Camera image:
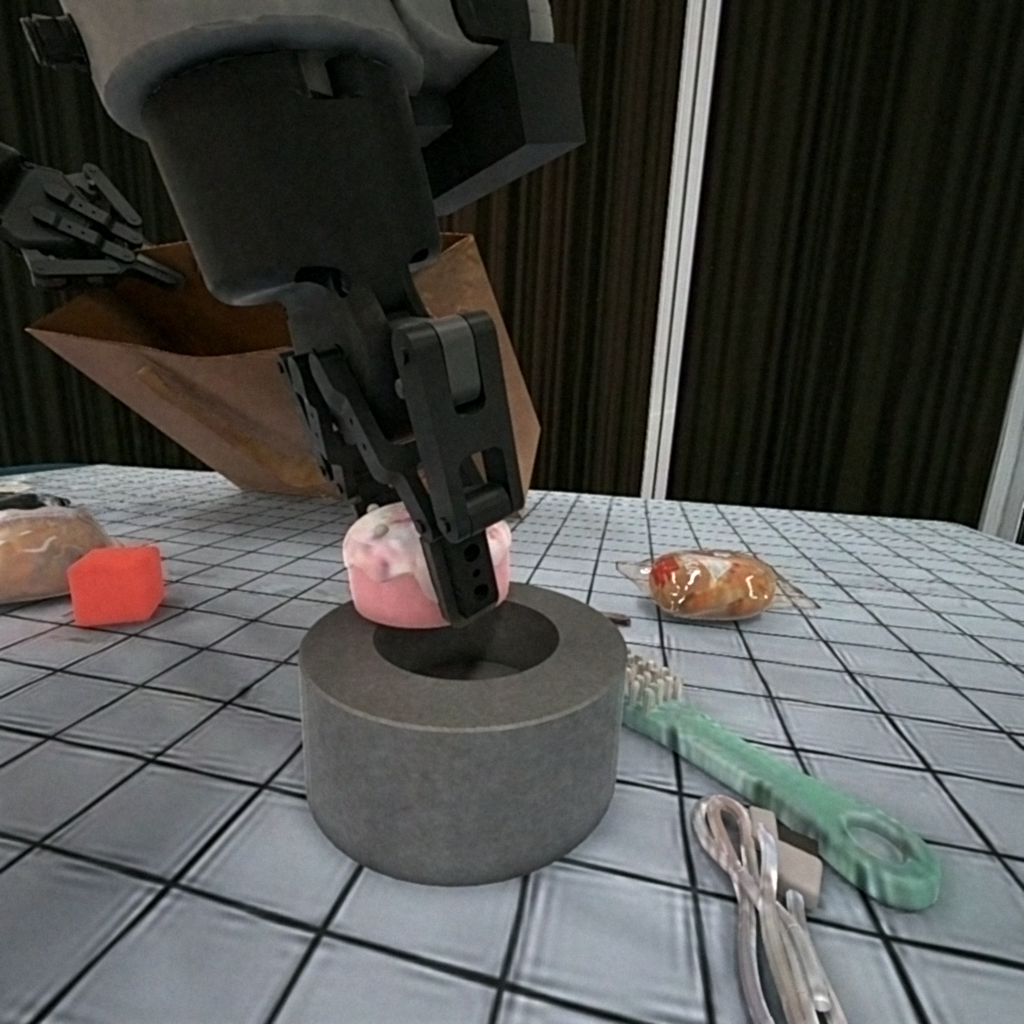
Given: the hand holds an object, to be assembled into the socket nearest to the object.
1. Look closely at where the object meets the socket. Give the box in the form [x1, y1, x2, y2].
[210, 450, 670, 910]
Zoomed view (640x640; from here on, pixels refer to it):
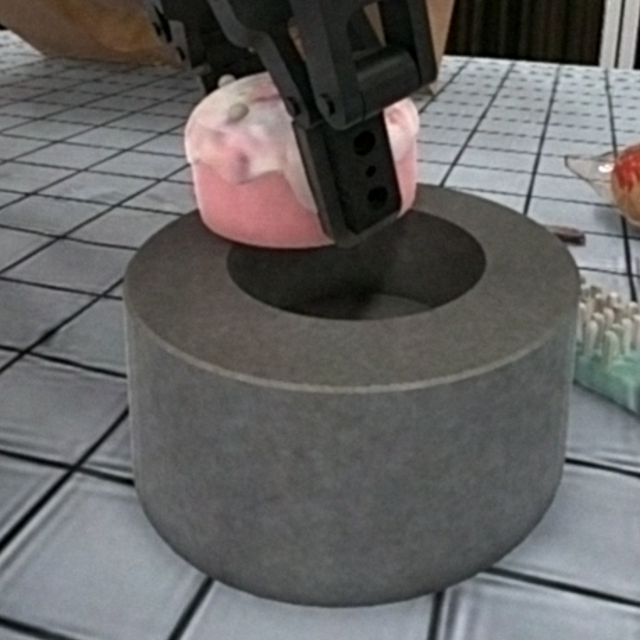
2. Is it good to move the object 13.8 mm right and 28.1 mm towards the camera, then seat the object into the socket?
No. Tilt the object's back end 4° right and 2° away from the camera, pivoting on its bottom. Then make that move, and guide it straight in.
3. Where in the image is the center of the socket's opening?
[358, 252]
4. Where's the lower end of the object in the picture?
[310, 202]
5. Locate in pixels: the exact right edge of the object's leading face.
[412, 194]
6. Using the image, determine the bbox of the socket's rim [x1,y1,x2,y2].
[226, 203, 486, 320]
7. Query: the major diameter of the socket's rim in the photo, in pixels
259
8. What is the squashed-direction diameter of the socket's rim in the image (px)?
117
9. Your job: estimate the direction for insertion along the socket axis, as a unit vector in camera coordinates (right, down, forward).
[-0.04, 0.98, 0.21]
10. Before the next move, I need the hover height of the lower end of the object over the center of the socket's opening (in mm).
3.1
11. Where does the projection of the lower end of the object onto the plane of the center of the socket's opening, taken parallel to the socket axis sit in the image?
[310, 211]
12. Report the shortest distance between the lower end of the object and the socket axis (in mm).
31.4
